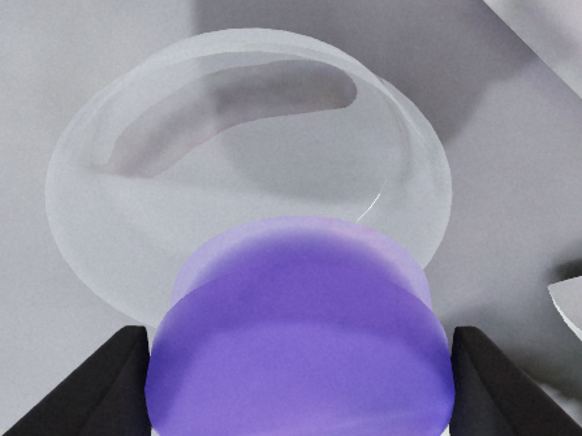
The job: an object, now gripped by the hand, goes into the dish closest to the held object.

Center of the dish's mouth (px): (252, 213)
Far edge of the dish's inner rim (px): (258, 336)
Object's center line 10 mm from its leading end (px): (300, 362)
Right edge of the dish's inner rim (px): (440, 206)
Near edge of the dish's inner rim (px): (243, 50)
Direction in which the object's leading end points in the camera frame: [0.00, -0.65, 0.76]
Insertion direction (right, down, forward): [-0.06, -0.62, 0.79]
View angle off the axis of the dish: 42.6 degrees
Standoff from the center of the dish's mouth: 10.8 mm
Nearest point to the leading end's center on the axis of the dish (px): (252, 265)
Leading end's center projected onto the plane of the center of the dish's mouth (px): (298, 251)
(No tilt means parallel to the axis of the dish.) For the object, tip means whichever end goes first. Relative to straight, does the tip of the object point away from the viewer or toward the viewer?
toward
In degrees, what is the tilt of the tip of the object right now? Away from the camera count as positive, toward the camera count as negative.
-2.4°
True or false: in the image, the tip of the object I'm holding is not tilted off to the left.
True
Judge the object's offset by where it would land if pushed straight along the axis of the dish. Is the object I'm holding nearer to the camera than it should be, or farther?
It's farther than it should be.
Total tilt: 4.0 degrees
